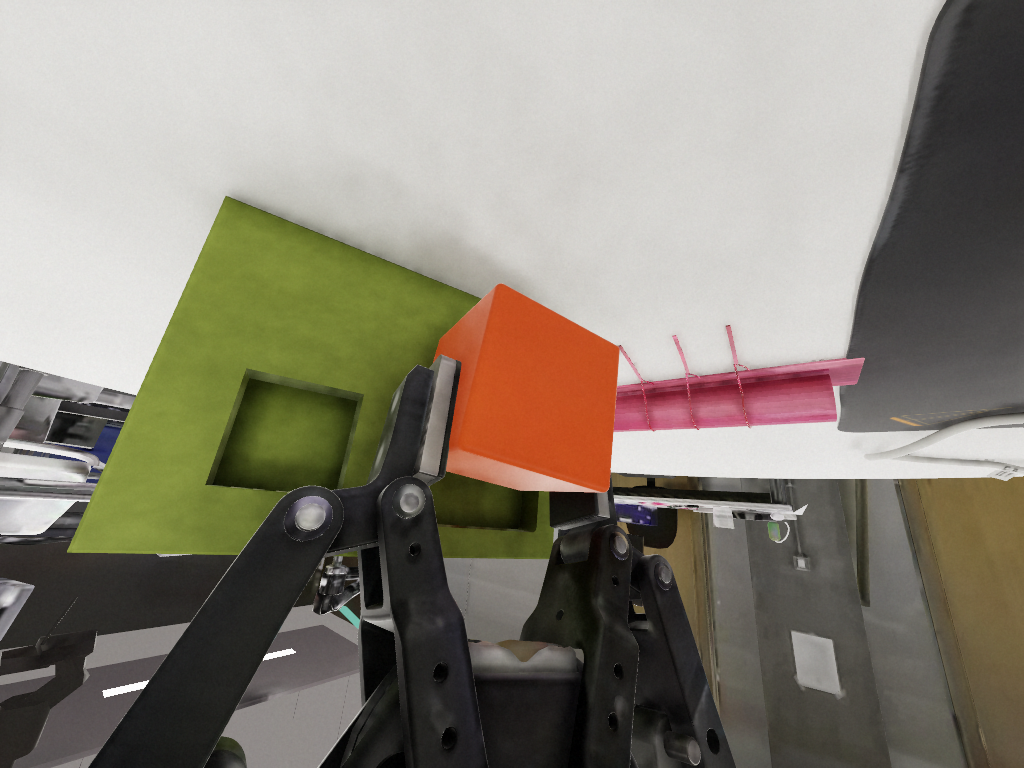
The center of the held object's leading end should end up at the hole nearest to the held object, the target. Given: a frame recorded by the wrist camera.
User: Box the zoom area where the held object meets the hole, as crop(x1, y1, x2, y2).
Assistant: crop(230, 210, 670, 650)
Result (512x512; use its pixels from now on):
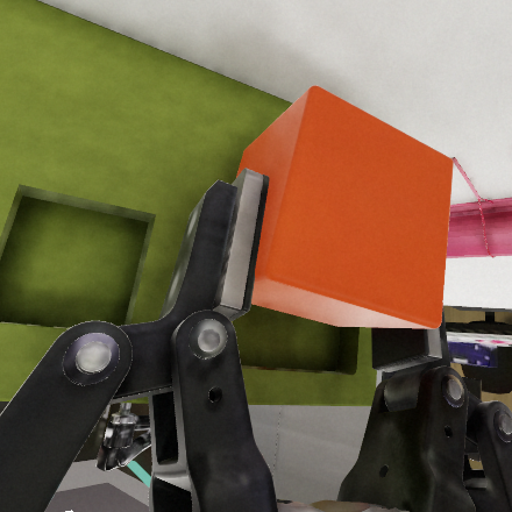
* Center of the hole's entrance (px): [304, 296]
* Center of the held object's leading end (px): [291, 238]
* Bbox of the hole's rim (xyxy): [225, 213, 365, 375]
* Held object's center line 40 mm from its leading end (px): [357, 214]
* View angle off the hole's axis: 29 degrees
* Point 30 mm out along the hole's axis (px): [351, 292]
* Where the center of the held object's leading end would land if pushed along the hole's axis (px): [280, 242]

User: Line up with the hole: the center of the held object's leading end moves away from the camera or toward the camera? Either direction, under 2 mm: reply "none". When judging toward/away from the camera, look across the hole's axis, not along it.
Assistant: Away

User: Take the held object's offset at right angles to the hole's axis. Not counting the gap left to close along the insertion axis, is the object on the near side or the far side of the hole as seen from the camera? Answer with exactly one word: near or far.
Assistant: near

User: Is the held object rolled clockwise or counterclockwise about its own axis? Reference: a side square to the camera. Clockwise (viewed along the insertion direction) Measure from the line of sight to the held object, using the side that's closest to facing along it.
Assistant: Clockwise

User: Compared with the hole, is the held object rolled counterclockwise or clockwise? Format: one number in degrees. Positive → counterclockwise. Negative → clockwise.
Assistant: -6

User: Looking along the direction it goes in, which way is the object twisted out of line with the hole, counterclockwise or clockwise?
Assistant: It's twisted 6° clockwise out of line.
